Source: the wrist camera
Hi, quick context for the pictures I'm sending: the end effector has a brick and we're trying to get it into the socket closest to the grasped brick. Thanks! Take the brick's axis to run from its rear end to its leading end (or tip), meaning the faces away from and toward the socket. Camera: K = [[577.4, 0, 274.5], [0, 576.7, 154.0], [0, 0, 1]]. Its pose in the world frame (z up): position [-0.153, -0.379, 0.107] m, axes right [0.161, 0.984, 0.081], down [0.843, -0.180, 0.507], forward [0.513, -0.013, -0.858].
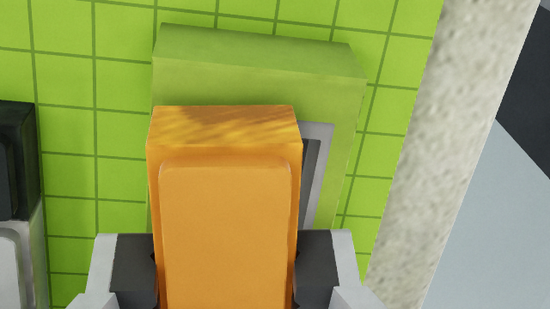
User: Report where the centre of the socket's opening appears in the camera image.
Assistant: (237, 239)

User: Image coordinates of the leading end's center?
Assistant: (225, 217)

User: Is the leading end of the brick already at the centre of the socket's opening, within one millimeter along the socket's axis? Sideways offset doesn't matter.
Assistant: no

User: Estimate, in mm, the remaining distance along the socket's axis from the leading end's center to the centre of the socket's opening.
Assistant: 9 mm

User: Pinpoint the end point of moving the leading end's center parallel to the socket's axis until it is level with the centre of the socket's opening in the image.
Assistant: (224, 197)

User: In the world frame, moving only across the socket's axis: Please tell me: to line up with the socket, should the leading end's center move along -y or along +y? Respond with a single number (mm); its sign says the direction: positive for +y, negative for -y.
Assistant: 0

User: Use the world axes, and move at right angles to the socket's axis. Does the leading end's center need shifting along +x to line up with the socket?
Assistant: yes

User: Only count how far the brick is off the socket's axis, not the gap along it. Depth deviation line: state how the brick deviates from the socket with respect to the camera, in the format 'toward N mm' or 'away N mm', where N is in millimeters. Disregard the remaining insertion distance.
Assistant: toward 14 mm

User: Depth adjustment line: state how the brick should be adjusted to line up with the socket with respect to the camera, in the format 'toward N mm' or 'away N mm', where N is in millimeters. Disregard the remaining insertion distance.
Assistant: away 14 mm

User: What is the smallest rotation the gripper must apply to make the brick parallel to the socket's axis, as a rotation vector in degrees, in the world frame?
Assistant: [1, 1, 0]

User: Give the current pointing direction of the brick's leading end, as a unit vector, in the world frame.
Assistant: [0.01, -0.01, -1.00]

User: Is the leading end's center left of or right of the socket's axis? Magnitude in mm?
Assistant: left, 3 mm

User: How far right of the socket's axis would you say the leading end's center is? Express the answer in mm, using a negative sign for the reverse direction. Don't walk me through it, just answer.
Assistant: -3

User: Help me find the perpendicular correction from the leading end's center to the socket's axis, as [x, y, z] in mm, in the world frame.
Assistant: [14.6, 0.5, 0.0]

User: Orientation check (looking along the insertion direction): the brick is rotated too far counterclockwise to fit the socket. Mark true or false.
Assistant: True

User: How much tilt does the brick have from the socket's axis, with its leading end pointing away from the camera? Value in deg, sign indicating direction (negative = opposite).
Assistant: 1

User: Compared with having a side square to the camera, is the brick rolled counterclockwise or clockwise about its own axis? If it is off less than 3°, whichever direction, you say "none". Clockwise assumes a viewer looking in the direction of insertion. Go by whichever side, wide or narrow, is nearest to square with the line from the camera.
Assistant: none
